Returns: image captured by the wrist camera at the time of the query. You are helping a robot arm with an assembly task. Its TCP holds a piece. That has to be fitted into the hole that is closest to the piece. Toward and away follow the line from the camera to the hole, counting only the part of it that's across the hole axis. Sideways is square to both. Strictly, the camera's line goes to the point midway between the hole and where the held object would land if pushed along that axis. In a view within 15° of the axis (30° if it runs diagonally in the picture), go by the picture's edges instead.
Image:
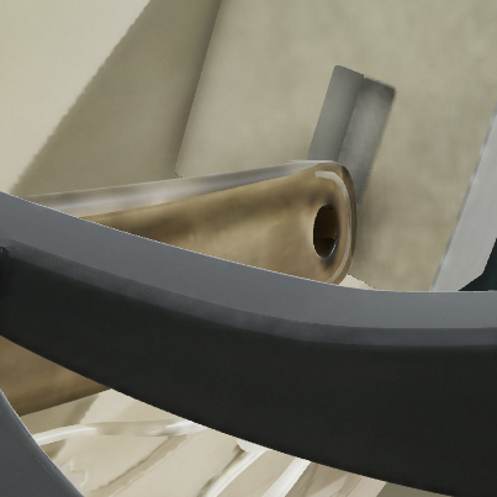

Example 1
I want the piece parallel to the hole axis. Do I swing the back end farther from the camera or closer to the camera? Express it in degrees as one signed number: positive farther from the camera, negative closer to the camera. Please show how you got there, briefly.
If it were straight, the piece would be seen about 33° from end-on
It's seen about 27° from end-on
Its back end leans 33 - 27 = 6° closer to the camera, so its leading end points farther from the camera
=> +6
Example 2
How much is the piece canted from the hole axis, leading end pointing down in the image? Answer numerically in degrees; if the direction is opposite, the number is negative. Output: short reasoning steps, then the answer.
Leading end at (338, 218)
30 mm back along its center line: (243, 244)
If it were straight, that would be at (226, 248)
The difference has a component of 2.3 px up in the image
At about 6.98 px/mm, that's 2.3 / 6.98 = 0.3 mm
Its back end leans asin(0.3 / 30) = 1° that way, so its leading end points down in the image
=> +1
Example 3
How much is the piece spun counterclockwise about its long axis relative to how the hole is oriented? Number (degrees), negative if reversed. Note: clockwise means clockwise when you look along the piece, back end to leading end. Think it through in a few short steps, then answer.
Across its leading end, its midline runs from (337, 254) to (338, 181)
Matched to the hole, that would run from (325, 250) to (350, 184)
So it's rolled about 21° counterclockwise
=> +21
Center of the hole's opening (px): (343, 145)
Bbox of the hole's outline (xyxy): [294, 63, 397, 227]
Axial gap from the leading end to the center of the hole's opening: 5.8 mm
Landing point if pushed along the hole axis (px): (354, 212)
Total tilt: 6°
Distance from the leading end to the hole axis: 12.7 mm
